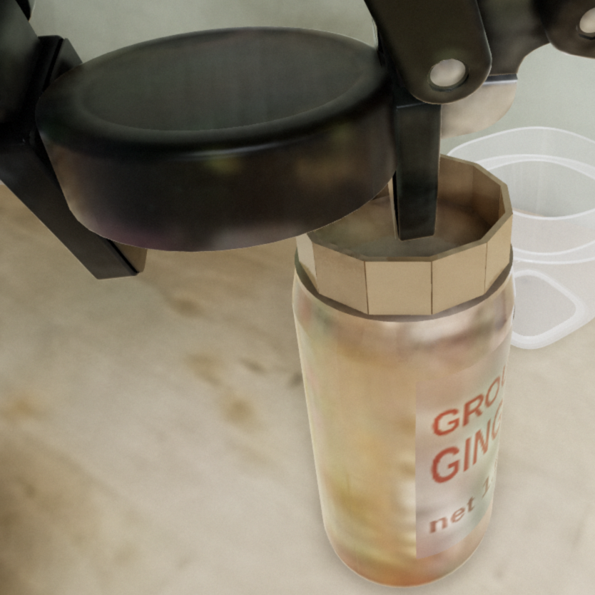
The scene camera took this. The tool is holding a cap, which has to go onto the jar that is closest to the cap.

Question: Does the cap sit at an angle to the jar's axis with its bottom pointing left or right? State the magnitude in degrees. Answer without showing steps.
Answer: 1° right

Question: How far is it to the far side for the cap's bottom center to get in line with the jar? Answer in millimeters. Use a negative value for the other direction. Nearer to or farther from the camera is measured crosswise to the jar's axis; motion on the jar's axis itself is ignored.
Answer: 10.8

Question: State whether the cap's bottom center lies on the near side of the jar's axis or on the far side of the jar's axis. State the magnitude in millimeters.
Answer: 10.8 mm to the near side

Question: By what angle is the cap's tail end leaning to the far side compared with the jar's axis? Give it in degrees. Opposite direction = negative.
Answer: -1
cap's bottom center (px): x=245, y=162
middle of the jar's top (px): x=403, y=198
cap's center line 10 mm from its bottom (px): x=233, y=102
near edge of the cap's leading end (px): x=229, y=253
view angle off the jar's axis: 59°
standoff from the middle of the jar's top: 15.9 mm
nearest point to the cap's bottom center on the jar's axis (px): x=401, y=123
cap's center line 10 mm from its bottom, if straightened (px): x=234, y=102
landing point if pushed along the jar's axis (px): x=260, y=246
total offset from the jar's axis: 28.3 mm
